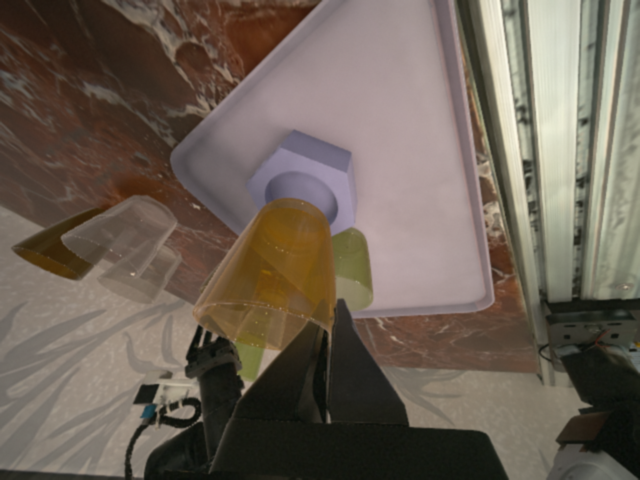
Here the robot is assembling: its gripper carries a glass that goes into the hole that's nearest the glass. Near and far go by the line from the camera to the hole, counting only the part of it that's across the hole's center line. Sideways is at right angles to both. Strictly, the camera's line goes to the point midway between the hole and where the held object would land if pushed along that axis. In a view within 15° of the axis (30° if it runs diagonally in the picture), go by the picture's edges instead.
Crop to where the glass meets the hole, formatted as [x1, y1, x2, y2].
[170, 100, 470, 400]
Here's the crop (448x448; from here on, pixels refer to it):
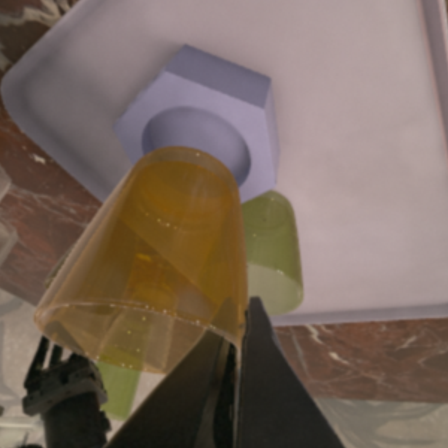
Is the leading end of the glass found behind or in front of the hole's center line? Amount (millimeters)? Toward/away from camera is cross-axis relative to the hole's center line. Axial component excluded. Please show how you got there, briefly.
Leading end at [186, 185], hole at [195, 158]
Gap along the axis ≈ 18.9 mm
Pushed straight in, it lands at [194, 165]
Its miss has a component of 6.8 px away from the viewer
Scale that way ≈ 1.2 px/mm
Offset = 6.8 / 1.2 = 5.7 mm
Answer: Behind, 5.7 mm
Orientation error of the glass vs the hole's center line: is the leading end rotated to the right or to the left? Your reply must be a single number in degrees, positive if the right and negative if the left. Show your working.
Leading end at [186, 185]
50 mm back along its center line: [167, 257]
If it were straight, that would be at [157, 254]
The difference has a component of 10.2 px to the right
At about 2.08 px/mm, that's 10.2 / 2.08 = 4.9 mm
Its back end leans asin(4.9 / 50) = 6° that way, so its leading end points to the left
Answer: -6
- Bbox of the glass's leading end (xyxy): [136, 144, 236, 217]
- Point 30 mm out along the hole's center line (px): [181, 191]
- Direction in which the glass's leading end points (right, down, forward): [0.10, -0.75, 0.65]
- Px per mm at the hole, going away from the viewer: 1.2
